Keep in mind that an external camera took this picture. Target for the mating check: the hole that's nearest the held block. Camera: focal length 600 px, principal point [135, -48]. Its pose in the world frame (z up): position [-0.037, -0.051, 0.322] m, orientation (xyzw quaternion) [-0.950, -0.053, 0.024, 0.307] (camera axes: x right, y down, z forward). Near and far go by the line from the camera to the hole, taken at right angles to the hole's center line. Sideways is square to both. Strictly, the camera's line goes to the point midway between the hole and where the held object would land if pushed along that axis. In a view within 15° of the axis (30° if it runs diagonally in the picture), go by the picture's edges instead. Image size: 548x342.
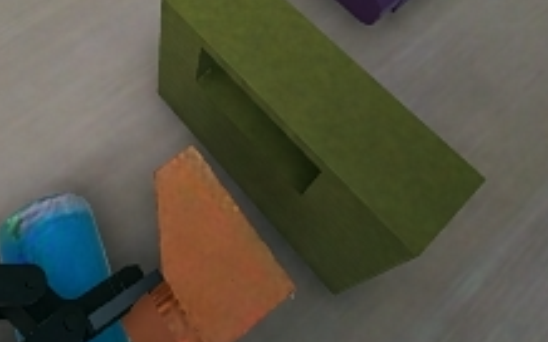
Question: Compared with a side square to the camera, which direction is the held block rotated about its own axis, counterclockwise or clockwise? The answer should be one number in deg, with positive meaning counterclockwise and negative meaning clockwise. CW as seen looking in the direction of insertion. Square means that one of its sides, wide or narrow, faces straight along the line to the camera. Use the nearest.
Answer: -1
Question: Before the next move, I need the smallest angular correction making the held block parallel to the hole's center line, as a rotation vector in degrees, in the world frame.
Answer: [-5, 5, 4]
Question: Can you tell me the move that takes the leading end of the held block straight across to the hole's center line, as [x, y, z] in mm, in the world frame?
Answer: [-15.4, 15.3, 12.1]
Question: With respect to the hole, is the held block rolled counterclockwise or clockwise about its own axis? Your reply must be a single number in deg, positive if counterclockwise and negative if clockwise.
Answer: -6
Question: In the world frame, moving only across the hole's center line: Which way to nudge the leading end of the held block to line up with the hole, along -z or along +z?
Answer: +z
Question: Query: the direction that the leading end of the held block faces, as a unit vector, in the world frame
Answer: [0.75, 0.65, 0.12]
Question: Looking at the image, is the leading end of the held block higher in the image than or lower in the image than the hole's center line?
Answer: Lower
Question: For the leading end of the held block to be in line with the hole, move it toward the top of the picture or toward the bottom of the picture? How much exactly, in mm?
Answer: Up, 23.0 mm
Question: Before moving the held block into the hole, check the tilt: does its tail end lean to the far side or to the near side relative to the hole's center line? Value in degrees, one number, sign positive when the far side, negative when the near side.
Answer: 7
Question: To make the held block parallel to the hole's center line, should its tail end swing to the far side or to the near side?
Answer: Near side
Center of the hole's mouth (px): [251, 120]
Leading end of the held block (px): [238, 214]
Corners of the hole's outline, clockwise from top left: [201, 46], [321, 171], [301, 195], [195, 81]
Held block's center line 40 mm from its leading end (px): [156, 280]
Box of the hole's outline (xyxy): [195, 46, 321, 195]
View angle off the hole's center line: 70 degrees
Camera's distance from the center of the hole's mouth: 26.1 cm
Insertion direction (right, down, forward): [0.78, -0.51, 0.36]
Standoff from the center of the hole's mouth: 26.6 mm
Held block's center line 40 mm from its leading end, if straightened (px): [160, 286]
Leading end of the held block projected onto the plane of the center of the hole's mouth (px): [284, 171]
